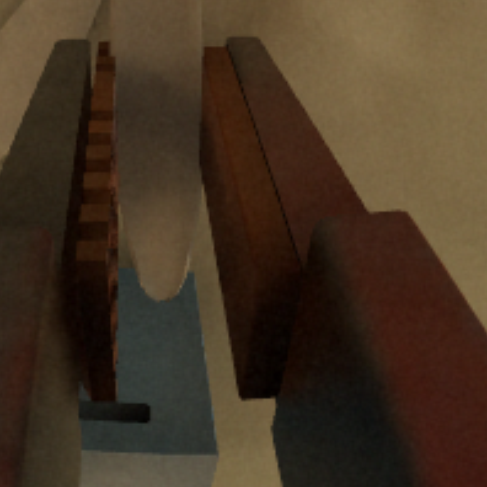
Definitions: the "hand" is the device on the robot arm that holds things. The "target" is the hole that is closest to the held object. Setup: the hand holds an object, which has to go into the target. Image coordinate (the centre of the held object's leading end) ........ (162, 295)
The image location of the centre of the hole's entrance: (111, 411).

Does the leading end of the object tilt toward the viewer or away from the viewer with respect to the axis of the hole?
Away
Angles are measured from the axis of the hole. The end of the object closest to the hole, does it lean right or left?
It leans right.
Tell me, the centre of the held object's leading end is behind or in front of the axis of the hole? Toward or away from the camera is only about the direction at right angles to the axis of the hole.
Behind
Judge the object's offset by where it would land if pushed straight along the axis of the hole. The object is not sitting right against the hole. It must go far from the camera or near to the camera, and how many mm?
Near to the camera, by 3 mm.
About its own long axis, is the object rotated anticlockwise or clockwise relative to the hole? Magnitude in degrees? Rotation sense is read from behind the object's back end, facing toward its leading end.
Anticlockwise, 1°
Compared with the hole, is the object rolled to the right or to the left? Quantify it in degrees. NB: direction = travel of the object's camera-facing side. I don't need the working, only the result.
Right, 1°
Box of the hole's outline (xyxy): [71, 398, 150, 423]
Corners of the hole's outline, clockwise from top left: (73, 398), (150, 403), (150, 423), (71, 418)
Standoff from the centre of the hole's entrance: 23 mm
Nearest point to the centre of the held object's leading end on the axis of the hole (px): (120, 305)
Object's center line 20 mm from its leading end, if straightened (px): (177, 174)
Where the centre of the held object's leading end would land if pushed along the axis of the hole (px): (148, 401)
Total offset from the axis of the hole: 7 mm
